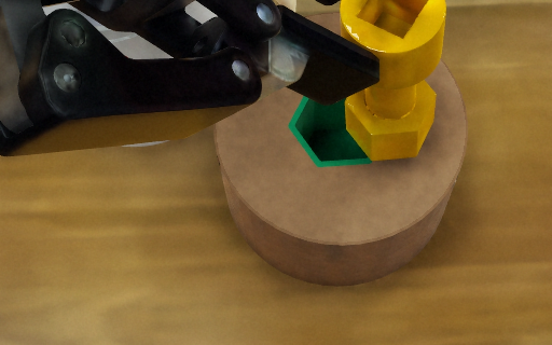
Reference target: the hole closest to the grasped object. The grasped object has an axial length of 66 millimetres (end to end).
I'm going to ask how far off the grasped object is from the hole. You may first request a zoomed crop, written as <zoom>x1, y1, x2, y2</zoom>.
<zoom>200, 0, 530, 330</zoom>
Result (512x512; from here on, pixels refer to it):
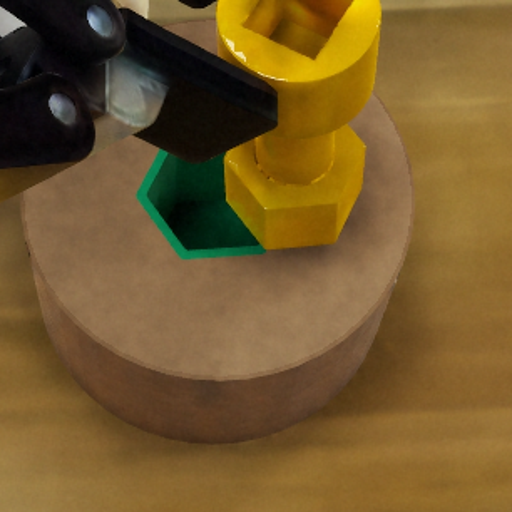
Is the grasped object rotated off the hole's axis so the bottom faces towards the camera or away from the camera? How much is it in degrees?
Towards, 5°
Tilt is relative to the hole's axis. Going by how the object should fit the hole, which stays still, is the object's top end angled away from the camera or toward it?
The top end is angled 5 degrees away from the camera.
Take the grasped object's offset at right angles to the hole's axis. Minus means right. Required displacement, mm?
16.1 mm
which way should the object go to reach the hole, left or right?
left
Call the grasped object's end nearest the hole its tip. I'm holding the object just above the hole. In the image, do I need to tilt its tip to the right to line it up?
No
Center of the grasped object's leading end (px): (293, 194)
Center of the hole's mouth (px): (216, 190)
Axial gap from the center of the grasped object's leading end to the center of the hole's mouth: 2.0 mm
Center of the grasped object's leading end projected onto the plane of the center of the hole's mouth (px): (292, 198)
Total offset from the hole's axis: 16.1 mm
